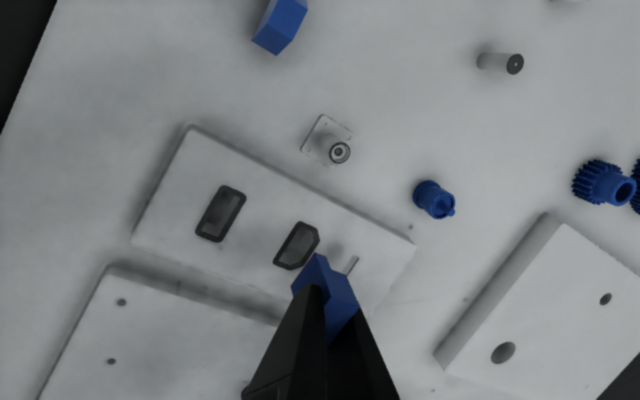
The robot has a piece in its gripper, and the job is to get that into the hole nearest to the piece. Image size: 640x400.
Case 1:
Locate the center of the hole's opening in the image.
[298, 247]

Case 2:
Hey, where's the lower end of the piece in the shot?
[310, 272]

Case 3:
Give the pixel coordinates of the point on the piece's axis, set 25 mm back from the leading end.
[326, 319]

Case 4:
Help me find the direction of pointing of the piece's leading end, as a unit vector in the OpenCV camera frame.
[-0.24, -0.48, 0.85]

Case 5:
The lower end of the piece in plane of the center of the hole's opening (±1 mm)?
No

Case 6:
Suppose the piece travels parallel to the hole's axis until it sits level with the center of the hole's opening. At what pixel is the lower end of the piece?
[299, 247]

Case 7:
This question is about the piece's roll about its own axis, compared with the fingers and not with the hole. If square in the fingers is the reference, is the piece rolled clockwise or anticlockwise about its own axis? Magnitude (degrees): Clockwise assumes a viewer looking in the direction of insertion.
0°

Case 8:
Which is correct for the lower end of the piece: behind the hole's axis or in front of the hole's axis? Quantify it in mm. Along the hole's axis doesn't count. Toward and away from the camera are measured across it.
0 mm

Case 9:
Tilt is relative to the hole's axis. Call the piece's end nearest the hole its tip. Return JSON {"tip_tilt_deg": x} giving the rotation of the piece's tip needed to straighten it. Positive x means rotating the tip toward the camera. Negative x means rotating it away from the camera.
{"tip_tilt_deg": -5}

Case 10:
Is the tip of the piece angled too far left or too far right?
Too far right

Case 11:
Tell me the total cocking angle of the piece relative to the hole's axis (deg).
6°
